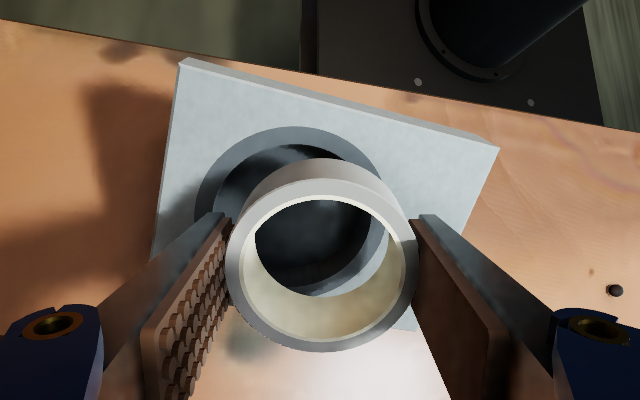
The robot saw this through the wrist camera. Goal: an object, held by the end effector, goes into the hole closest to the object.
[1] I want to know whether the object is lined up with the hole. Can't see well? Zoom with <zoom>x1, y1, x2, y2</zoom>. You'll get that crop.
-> <zoom>150, 80, 470, 400</zoom>
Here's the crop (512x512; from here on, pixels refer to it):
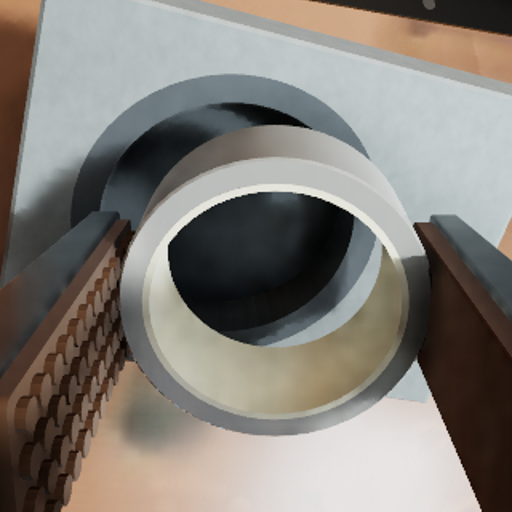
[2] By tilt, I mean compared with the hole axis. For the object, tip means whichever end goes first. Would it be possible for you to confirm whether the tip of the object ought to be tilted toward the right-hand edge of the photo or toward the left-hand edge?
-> It ought to be tilted toward the left-hand edge.
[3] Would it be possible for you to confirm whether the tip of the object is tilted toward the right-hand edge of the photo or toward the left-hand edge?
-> It is tilted toward the right-hand edge.
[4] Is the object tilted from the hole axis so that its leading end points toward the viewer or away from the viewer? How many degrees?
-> 5° away
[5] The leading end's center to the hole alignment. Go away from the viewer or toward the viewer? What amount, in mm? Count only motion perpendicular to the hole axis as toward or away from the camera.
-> 1.7 mm toward
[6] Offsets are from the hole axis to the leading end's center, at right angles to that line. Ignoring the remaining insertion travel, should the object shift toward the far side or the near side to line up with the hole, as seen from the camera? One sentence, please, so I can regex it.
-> It should shift toward the near side.
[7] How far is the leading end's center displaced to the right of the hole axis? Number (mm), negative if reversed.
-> 6.6
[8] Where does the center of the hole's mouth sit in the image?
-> (229, 225)
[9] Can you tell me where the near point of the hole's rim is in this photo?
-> (202, 105)
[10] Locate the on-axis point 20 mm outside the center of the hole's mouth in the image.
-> (239, 283)
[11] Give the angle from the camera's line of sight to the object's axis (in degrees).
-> 25
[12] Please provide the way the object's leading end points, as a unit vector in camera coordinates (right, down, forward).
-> [0.00, -0.34, 0.94]
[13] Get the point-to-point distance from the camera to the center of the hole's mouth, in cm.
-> 12.3 cm
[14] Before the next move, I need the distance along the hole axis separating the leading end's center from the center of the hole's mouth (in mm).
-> 11.0
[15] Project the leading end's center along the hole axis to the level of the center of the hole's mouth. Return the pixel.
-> (266, 226)
